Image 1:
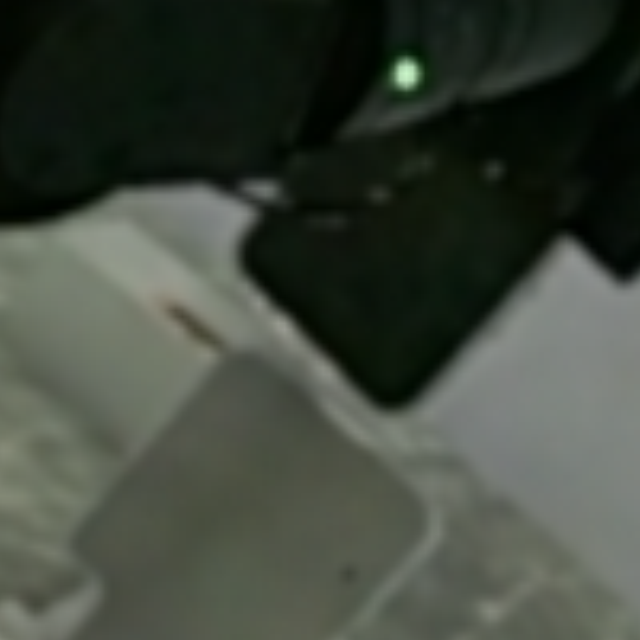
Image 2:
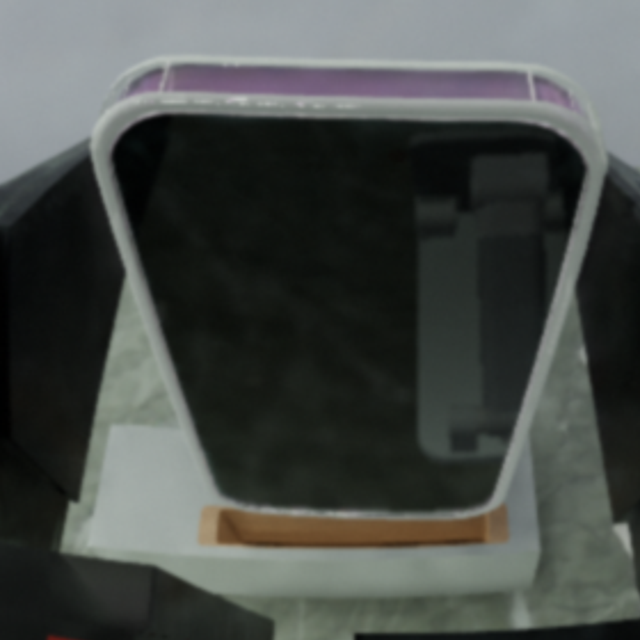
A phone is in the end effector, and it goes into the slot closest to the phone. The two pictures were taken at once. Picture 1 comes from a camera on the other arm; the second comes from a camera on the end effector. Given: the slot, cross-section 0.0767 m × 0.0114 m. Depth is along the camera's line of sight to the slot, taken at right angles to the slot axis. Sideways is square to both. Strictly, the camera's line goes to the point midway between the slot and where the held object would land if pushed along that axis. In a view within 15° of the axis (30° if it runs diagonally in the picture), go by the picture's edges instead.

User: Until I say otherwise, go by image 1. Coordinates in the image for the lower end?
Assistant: [305, 351]

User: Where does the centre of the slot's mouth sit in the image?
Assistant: [267, 387]

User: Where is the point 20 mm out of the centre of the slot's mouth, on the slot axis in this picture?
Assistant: [302, 335]

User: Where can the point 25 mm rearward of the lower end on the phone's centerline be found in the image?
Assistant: [355, 290]

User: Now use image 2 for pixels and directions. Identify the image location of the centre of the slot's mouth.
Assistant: [351, 528]

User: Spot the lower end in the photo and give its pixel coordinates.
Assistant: [355, 502]

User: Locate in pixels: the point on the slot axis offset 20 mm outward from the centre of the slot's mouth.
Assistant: [343, 504]

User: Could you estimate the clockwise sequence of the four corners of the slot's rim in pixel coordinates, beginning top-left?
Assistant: [219, 508], [487, 505], [489, 541], [215, 543]

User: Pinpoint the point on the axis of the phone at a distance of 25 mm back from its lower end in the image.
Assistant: [354, 466]

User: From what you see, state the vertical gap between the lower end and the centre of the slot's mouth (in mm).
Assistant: 15.9 mm

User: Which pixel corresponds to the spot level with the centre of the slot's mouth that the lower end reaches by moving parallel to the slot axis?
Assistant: [361, 521]

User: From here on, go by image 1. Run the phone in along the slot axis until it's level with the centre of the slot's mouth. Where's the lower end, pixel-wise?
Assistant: [278, 392]

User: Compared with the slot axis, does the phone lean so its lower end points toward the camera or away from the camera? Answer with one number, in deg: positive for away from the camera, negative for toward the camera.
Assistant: 1

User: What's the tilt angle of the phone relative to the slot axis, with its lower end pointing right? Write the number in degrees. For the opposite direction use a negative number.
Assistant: -5

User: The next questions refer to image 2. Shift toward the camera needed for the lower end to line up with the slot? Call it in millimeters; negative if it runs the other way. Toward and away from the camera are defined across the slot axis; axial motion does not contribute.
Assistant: 1.3

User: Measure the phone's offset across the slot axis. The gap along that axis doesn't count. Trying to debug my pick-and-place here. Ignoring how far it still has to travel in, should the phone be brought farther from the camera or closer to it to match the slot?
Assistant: Closer
